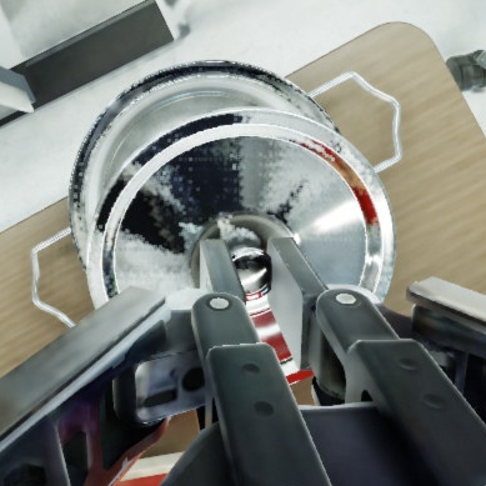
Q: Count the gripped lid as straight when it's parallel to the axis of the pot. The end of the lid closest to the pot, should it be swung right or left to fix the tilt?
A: It should be swung right.
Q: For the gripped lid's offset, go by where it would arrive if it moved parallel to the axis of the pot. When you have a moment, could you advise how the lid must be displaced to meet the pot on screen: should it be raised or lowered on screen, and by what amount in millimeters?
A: Raised, 15.4 mm
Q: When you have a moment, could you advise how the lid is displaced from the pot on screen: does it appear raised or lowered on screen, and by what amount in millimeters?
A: Lowered, 15.4 mm
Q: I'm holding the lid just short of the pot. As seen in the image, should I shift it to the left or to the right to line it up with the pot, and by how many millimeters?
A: To the left, 8.5 mm
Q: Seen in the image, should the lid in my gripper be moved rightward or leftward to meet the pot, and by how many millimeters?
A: Leftward, 8.5 mm
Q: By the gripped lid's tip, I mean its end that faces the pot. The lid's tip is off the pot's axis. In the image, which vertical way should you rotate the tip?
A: Down
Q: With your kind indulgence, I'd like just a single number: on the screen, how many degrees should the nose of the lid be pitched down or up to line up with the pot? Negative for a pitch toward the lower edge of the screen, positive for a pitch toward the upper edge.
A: -13.8°
